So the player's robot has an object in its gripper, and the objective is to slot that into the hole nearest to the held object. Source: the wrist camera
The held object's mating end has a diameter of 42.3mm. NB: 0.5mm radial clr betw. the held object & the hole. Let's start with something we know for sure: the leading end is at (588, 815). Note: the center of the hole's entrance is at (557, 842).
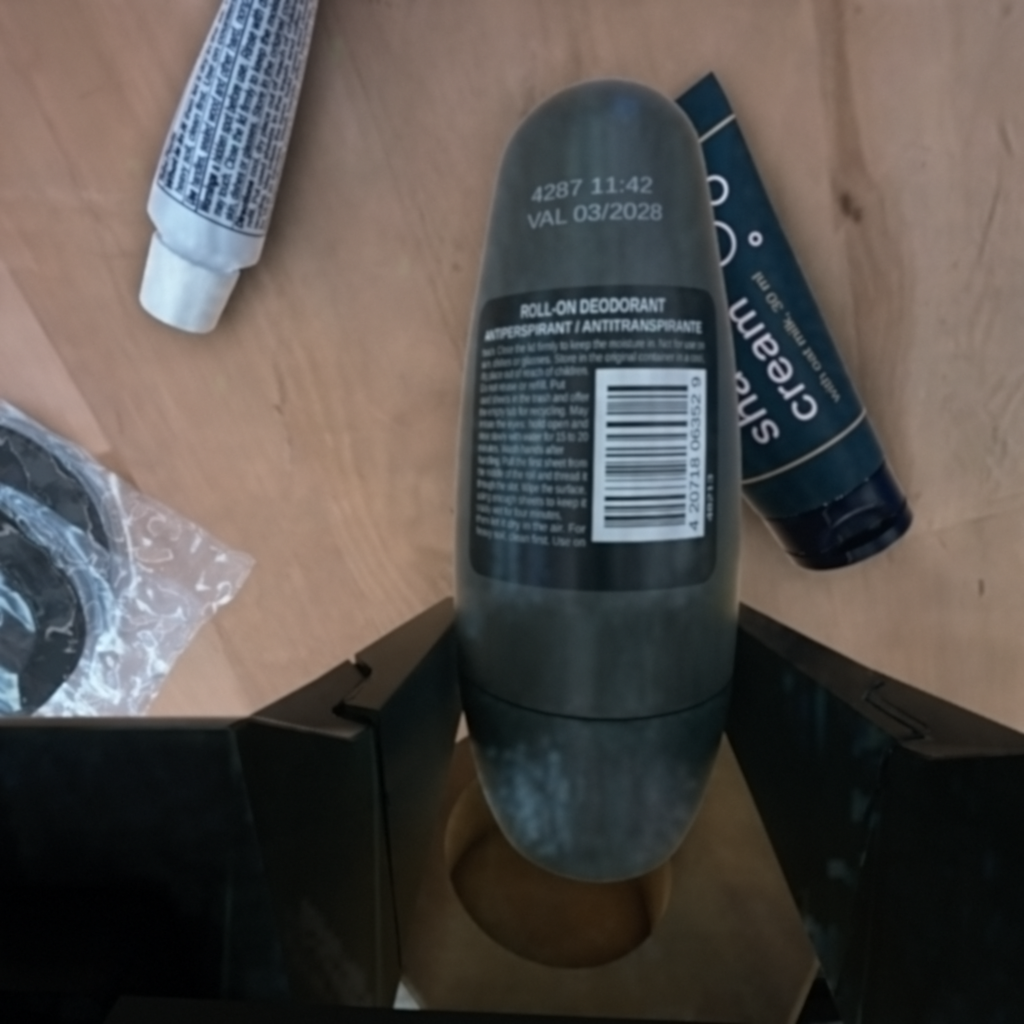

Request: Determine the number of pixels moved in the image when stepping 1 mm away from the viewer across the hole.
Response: 4.6
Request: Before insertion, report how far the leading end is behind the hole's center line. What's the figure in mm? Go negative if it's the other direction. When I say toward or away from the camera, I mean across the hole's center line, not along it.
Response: -5.1
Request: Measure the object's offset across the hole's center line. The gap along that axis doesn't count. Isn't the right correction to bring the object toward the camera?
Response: No
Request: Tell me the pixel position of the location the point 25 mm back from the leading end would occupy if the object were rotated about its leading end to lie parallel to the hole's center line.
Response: (609, 702)
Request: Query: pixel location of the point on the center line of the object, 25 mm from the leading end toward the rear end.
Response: (590, 680)
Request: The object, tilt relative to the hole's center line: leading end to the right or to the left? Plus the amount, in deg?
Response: right, 8°
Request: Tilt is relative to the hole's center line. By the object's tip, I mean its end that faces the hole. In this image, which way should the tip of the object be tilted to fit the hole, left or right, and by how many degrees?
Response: Left, 8 degrees
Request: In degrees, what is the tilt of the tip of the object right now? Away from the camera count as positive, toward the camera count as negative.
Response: -12°
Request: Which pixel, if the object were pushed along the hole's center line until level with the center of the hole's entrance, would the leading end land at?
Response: (577, 873)
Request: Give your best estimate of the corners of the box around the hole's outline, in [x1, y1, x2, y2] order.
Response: [445, 753, 671, 968]
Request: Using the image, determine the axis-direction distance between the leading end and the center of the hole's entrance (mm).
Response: 15.3 mm
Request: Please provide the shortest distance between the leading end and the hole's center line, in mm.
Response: 6.9 mm
